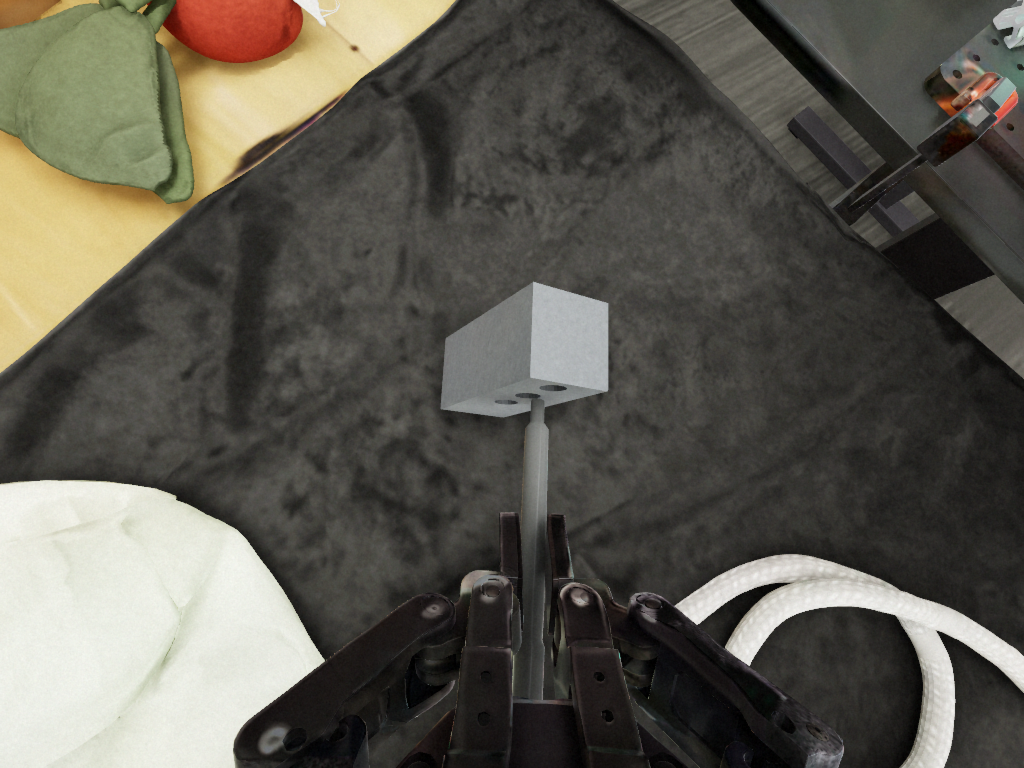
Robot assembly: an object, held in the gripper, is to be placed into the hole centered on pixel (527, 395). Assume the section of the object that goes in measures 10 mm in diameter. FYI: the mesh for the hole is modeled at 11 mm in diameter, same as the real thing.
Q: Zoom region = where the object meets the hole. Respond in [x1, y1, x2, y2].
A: [480, 370, 580, 470]
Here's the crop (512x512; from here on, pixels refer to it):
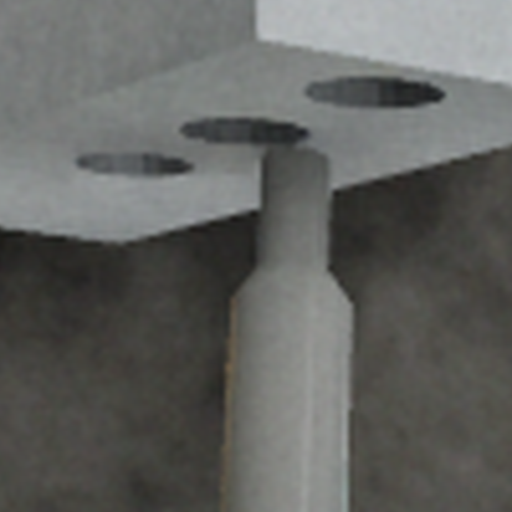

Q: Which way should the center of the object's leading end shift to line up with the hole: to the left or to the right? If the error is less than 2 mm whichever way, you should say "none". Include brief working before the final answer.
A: Leading end at [296, 162], hole at [244, 131]
Gap along the axis ≈ 1.3 mm
Pushed straight in, it lands at [296, 147]
Its miss has a component of 52.3 px to the right
Scale that way ≈ 11.82 px/mm
Offset = 52.3 / 11.82 = 4.4 mm
Answer: Left

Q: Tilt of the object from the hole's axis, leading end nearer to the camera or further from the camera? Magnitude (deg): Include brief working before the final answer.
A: If it were straight, the object would be seen about 79° from end-on
It's seen about 65° from end-on
Its rear end leans 79 - 65 = 14° nearer to the camera, so its leading end points further from the camera
Answer: Further, 14 degrees
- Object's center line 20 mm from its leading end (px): [288, 381]
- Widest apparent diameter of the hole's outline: 132 px
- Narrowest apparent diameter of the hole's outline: 27 px
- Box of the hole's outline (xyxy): [178, 117, 311, 145]
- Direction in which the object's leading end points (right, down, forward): [0.06, -0.89, 0.46]
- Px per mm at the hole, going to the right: 12.0
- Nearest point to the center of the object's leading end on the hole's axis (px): [244, 147]
